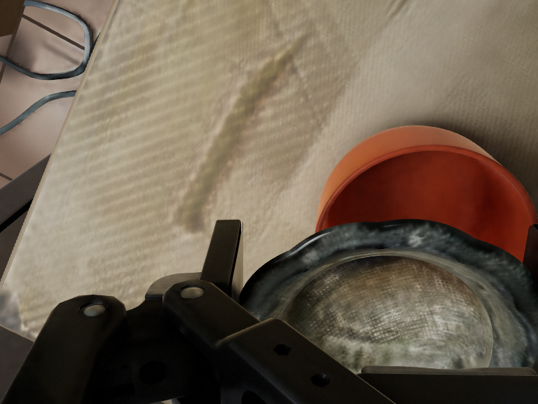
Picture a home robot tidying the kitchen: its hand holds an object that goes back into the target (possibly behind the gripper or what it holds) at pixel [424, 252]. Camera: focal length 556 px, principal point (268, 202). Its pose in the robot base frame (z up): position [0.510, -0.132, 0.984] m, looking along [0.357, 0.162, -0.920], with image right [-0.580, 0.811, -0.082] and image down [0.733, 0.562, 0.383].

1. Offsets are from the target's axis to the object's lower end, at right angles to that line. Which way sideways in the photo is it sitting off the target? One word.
left

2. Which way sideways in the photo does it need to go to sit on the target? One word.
right

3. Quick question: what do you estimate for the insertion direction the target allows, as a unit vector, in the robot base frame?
[0.00, 0.00, -1.00]

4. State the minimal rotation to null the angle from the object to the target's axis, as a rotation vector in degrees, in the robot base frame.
[-1, 0, 0]

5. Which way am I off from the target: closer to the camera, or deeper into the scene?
Deeper into the scene.

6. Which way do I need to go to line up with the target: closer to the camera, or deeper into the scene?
Closer to the camera.

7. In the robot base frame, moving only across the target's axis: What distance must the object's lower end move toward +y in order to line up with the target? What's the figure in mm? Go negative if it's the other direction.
5.2

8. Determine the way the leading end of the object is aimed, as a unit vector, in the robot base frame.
[0.00, 0.02, -1.00]

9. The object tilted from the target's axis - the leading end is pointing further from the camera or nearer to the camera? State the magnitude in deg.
1° further

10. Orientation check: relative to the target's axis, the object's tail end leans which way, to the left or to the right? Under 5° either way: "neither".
neither
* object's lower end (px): (379, 317)
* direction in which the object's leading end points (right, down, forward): [0.10, -0.38, 0.92]
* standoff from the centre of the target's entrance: 19.7 mm
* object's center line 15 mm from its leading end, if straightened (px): (384, 346)
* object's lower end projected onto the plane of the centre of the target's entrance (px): (373, 284)
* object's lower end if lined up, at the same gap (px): (435, 282)
